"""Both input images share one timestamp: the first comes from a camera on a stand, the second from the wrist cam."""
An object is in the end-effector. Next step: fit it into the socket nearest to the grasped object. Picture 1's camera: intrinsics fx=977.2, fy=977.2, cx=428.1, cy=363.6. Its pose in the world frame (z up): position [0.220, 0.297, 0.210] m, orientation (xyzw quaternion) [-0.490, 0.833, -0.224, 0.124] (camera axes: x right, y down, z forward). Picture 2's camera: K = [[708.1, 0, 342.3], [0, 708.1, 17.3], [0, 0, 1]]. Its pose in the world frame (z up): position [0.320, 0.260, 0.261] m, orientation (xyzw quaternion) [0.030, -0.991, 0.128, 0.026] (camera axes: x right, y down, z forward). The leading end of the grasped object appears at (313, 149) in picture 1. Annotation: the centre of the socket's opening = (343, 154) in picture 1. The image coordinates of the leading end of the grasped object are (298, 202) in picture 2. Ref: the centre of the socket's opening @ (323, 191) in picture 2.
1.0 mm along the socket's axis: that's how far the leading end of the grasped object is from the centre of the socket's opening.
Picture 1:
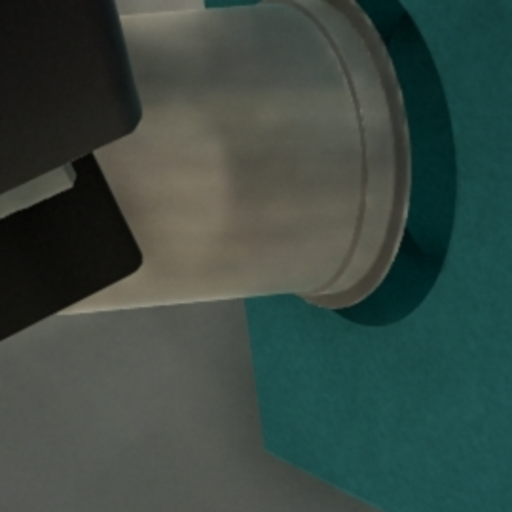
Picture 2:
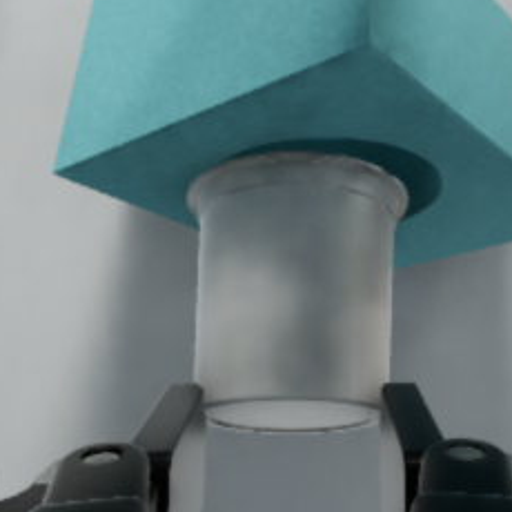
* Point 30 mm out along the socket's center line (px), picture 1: (159, 180)
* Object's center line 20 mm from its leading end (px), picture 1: (196, 160)
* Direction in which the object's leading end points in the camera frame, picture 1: [0.78, -0.21, 0.59]
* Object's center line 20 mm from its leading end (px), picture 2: (295, 290)
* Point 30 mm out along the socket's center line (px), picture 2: (324, 332)
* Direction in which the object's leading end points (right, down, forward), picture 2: [-0.01, -0.78, 0.62]
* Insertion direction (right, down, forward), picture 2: [-0.02, -0.80, 0.59]
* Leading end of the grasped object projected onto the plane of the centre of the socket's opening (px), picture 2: (298, 197)
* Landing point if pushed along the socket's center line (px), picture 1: (318, 149)
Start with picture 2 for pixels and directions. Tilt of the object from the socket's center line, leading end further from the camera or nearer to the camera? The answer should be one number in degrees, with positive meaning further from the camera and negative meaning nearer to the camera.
2
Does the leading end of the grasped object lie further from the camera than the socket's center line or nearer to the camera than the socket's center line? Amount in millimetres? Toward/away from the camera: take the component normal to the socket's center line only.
3.5 mm further
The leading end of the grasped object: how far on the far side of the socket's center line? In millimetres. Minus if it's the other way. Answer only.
3.5
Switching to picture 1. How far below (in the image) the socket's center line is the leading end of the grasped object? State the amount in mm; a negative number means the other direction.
-1.4
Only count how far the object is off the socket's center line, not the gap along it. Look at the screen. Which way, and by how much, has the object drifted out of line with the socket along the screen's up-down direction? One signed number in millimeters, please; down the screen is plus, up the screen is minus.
-1.4 mm
